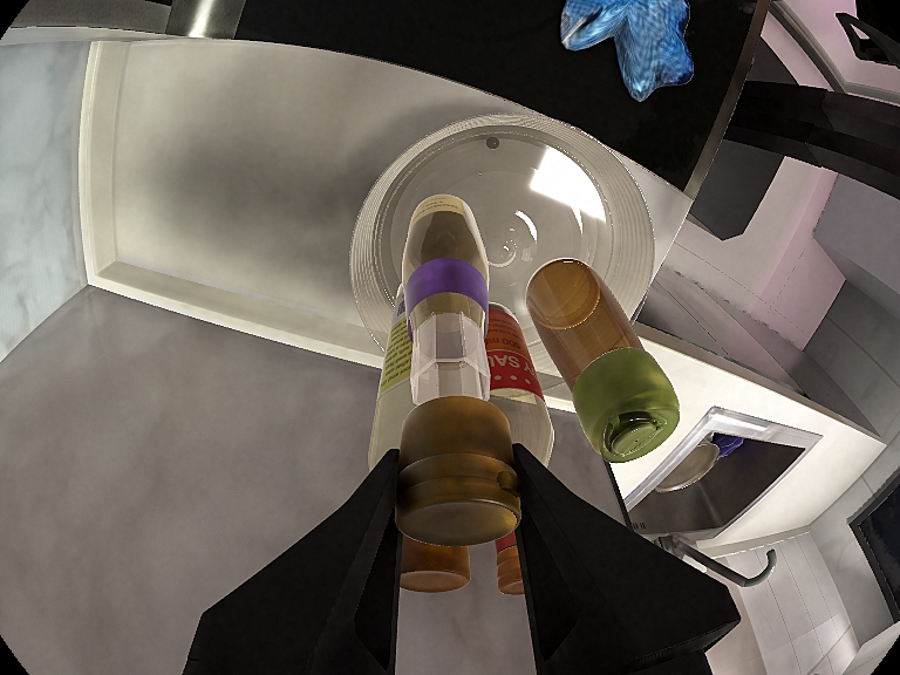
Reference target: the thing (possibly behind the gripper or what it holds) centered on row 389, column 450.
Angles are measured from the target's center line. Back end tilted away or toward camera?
away
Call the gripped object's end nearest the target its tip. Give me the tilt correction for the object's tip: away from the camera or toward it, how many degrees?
Away from the camera, 4°
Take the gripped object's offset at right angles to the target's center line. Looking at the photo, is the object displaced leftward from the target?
No
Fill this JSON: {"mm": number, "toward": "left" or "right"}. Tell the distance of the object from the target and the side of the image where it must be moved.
{"mm": 0.9, "toward": "left"}
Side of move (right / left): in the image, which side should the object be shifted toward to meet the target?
Left
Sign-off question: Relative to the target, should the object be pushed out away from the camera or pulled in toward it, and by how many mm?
In toward the camera, 4.3 mm
